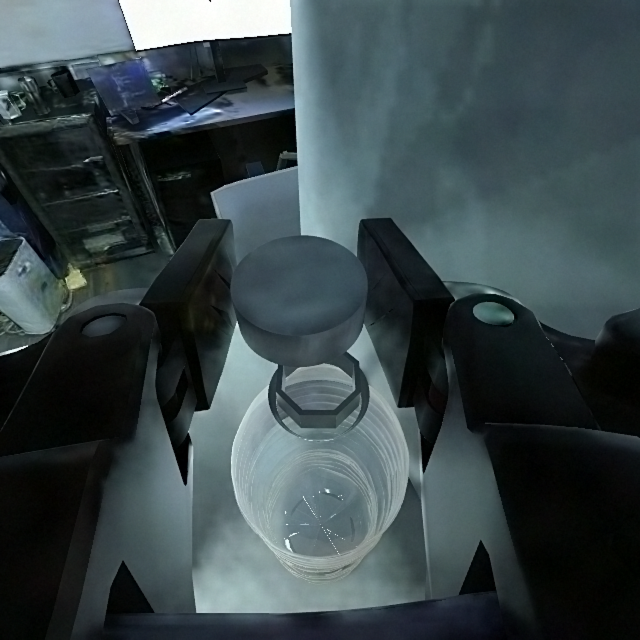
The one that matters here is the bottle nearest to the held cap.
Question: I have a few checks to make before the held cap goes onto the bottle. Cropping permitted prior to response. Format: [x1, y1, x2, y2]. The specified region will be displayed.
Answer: [180, 240, 440, 500]
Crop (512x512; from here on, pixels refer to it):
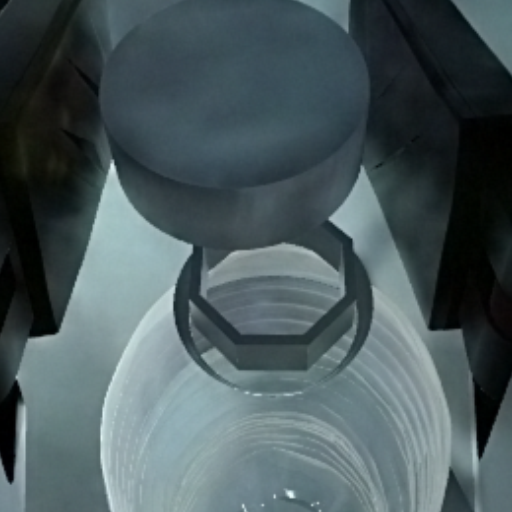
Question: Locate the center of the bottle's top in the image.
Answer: [272, 268]
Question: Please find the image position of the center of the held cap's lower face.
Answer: [239, 145]
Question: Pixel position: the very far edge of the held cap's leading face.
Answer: [237, 58]
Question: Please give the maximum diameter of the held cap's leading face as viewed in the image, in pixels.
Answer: 247
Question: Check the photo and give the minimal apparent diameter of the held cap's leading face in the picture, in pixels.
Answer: 192
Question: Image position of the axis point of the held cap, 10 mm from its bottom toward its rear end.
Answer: [234, 84]
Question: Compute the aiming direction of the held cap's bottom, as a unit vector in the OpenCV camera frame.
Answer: [0.01, 0.61, 0.79]
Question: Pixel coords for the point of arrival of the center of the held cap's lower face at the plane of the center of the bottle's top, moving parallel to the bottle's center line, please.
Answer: [245, 233]
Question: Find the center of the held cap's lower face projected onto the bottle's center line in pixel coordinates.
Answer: [271, 183]
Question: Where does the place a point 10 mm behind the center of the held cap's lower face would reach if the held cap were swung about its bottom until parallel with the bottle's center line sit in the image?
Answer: [235, 83]
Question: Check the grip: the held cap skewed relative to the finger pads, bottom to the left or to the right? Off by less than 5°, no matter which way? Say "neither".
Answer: neither
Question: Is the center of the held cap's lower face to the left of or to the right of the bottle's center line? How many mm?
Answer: 3.4 mm left
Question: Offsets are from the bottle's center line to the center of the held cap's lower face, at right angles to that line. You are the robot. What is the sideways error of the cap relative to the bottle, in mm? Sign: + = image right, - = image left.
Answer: -3.4 mm
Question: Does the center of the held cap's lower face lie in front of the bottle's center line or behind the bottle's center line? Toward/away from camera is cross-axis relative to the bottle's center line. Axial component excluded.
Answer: Behind
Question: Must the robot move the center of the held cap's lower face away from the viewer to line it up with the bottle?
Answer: No
